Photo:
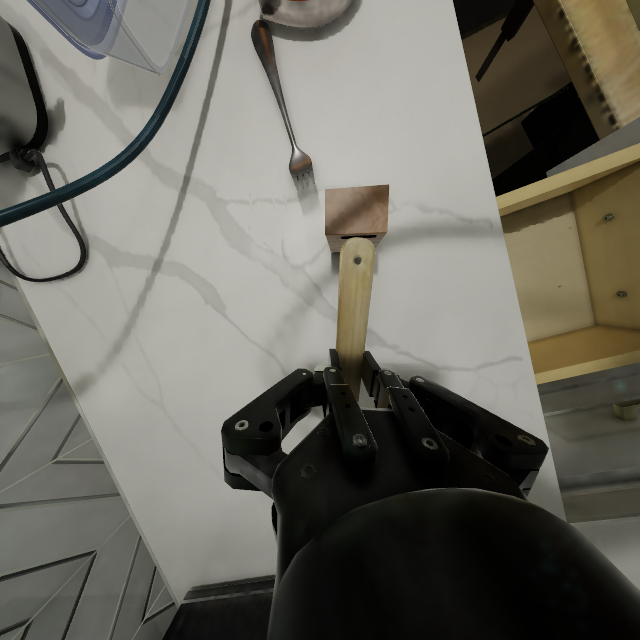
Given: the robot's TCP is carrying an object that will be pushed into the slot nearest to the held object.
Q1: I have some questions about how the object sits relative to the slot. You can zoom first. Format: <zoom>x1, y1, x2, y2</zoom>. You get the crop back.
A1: <zoom>270, 180, 460, 370</zoom>
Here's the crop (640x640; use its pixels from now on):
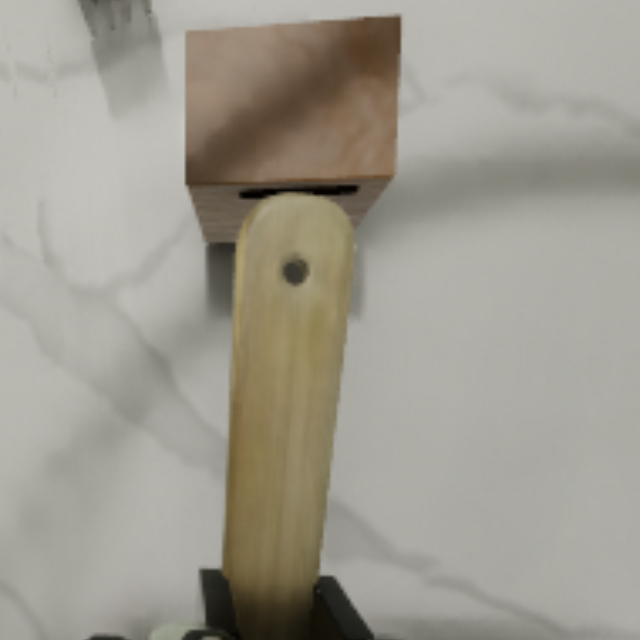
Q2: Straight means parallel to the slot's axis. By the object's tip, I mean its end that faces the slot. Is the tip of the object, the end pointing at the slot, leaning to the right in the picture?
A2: Yes
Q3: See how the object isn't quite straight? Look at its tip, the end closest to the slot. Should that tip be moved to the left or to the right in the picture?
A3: Left
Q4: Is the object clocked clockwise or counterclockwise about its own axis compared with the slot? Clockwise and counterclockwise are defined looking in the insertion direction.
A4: clockwise
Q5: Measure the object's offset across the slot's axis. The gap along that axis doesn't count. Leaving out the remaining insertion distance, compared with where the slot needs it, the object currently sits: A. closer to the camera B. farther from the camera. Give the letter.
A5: A
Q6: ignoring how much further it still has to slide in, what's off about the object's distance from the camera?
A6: it's too close
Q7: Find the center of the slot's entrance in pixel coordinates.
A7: (298,192)
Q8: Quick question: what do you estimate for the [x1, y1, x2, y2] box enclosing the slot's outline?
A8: [238, 185, 359, 198]
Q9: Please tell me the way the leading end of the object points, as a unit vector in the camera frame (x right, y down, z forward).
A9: [0.06, -0.99, -0.16]
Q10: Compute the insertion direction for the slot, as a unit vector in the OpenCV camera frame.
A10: [-0.01, -0.99, -0.15]
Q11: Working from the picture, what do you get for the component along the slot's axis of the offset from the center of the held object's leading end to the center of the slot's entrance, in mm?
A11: 3.9
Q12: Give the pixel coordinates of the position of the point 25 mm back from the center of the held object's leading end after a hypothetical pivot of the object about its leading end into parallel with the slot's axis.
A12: (297,304)
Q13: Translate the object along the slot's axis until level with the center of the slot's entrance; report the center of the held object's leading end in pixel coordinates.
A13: (300,177)
